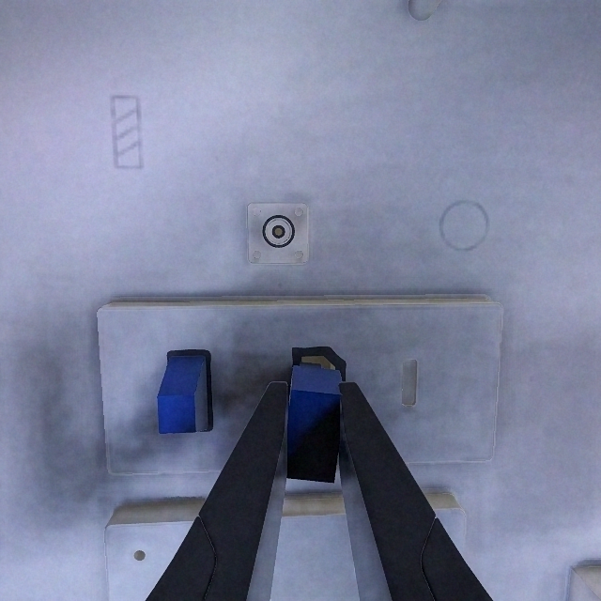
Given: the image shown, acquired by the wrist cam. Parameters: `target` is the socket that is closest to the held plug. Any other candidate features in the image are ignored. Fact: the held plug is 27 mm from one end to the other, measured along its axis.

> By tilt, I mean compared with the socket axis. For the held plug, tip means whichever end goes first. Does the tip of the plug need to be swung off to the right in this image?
No.
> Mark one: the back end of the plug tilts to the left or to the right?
left
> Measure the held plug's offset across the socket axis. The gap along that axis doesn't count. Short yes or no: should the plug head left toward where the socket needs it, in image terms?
No
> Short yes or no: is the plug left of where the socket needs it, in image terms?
Yes
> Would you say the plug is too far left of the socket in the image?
Yes
